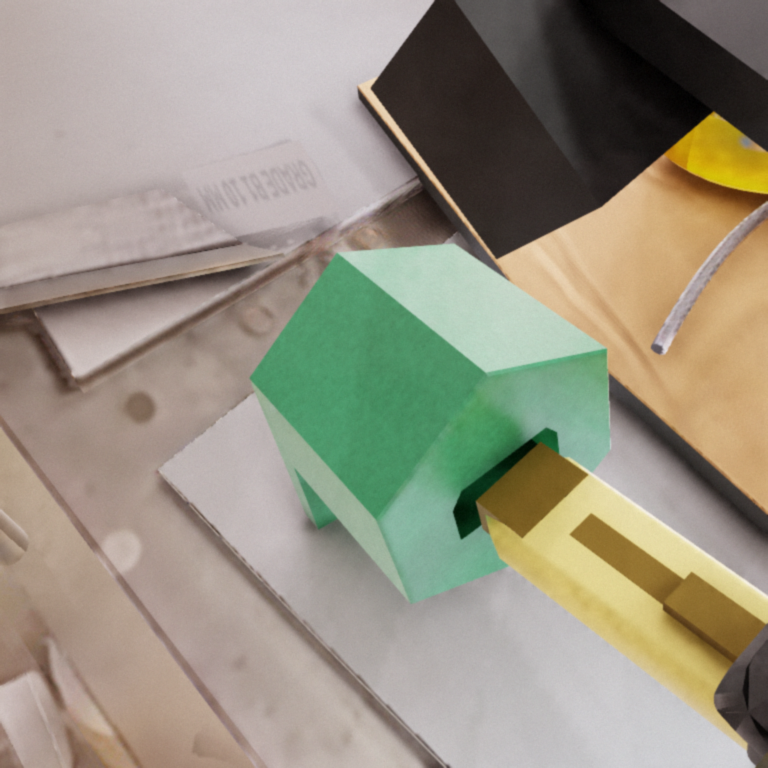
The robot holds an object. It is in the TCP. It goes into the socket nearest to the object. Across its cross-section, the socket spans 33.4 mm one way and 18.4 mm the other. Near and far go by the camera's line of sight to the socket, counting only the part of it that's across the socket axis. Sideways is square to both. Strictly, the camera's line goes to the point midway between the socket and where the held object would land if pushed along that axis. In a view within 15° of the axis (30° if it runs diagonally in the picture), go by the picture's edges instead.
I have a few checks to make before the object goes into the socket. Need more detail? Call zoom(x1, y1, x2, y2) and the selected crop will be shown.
zoom(310, 348, 730, 768)
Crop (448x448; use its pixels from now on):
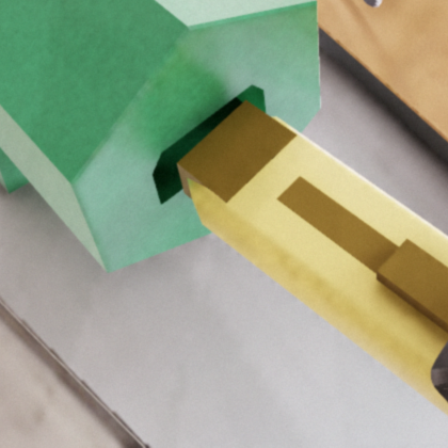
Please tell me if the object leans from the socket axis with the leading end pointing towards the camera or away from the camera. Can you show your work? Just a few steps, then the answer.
If it were straight, the object would be seen about 61° from end-on
It's seen about 64° from end-on
Its rear end leans 64 - 61 = 3° away from the camera, so its leading end points towards the camera
Answer: towards
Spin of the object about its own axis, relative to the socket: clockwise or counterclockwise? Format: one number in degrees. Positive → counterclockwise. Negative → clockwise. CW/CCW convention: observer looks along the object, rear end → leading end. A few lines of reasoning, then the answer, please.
Across its leading end, its midline runs from [180, 178] to [248, 115]
Matched to the socket, that would run from [180, 178] to [248, 116]
So it's rolled about 0°
Answer: 0
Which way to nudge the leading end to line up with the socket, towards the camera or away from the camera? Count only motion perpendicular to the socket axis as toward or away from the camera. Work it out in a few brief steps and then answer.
Leading end at [214, 146], socket at [211, 142]
Gap along the axis ≈ 4.1 mm
Pushed straight in, it lands at [202, 135]
Its miss has a component of 10.2 px towards the camera
Scale that way ≈ 2.16 px/mm
Offset = 10.2 / 2.16 = 4.7 mm
Answer: away
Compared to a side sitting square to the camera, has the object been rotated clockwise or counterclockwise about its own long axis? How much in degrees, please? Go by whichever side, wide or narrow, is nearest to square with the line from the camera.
clockwise, 23°
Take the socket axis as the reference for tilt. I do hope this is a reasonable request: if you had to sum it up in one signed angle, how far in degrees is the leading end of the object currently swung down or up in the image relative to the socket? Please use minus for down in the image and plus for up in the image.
-5°
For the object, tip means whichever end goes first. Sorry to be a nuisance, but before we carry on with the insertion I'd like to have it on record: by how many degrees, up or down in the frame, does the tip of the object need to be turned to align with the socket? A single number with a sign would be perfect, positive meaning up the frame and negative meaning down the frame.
+5°
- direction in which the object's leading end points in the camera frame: [-0.64, -0.47, 0.60]
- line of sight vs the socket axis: 61°
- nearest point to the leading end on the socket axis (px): [222, 152]
